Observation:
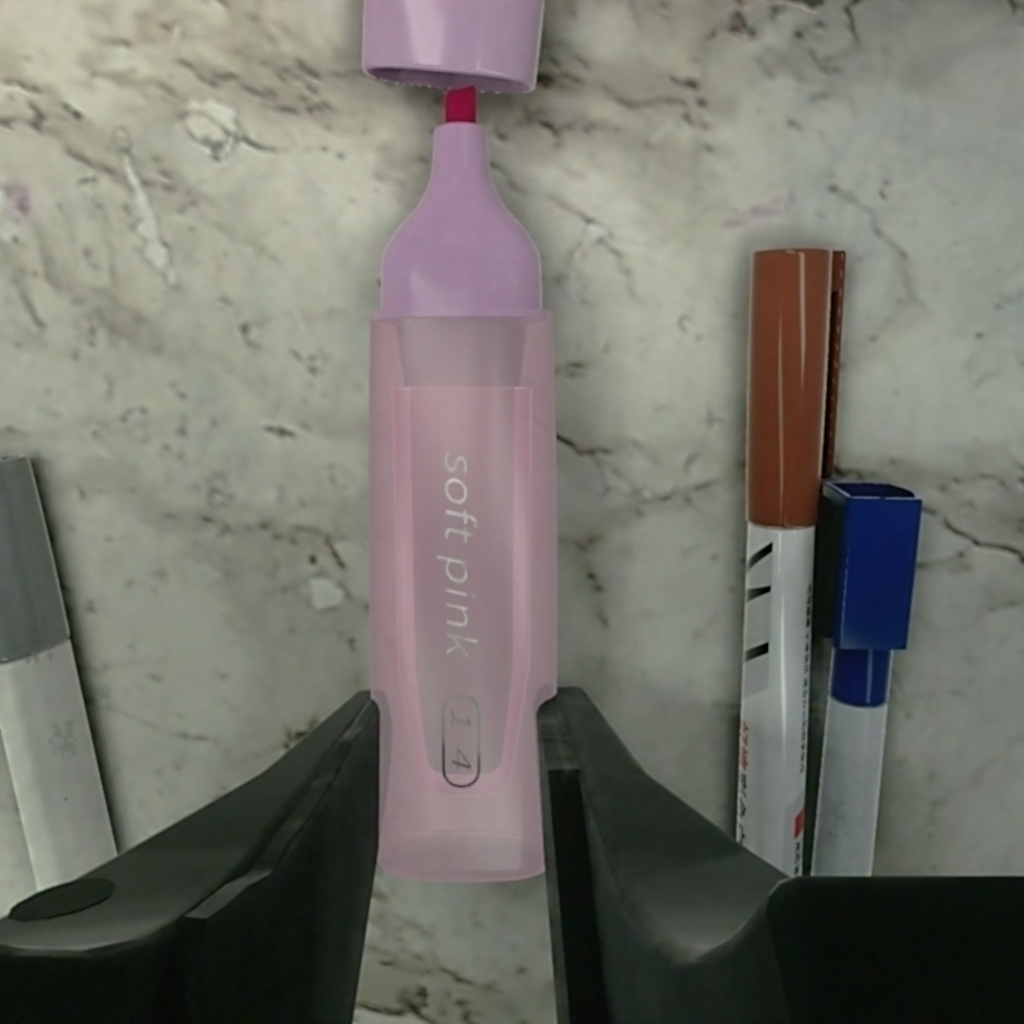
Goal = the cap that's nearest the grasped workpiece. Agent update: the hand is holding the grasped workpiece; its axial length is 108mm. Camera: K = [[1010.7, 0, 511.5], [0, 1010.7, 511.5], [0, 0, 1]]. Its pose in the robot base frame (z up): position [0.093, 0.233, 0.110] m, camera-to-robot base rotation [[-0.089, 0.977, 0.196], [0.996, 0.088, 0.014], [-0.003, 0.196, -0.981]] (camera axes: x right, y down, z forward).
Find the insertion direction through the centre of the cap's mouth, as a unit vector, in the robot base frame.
[-1.00, 0.00, 0.05]

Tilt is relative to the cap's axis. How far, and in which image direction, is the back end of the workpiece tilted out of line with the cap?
5° to the right

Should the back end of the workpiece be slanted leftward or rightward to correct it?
It should be slanted leftward.

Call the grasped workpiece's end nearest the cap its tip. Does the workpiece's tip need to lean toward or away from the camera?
It needs to lean toward the camera.

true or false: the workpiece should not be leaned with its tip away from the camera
true

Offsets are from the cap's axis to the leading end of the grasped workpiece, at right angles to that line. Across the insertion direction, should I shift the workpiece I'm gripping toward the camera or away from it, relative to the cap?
I should shift it away from the camera.

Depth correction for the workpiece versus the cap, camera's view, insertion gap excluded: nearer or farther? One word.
farther

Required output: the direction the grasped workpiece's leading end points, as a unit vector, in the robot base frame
[-0.99, -0.09, -0.11]
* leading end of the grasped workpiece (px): (460, 85)
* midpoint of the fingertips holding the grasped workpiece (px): (463, 681)
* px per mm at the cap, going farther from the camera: 1.2
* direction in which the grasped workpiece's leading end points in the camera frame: [0.00, -1.00, -0.09]
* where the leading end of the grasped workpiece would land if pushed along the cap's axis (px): (461, 76)
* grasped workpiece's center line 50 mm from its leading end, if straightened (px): (434, 450)
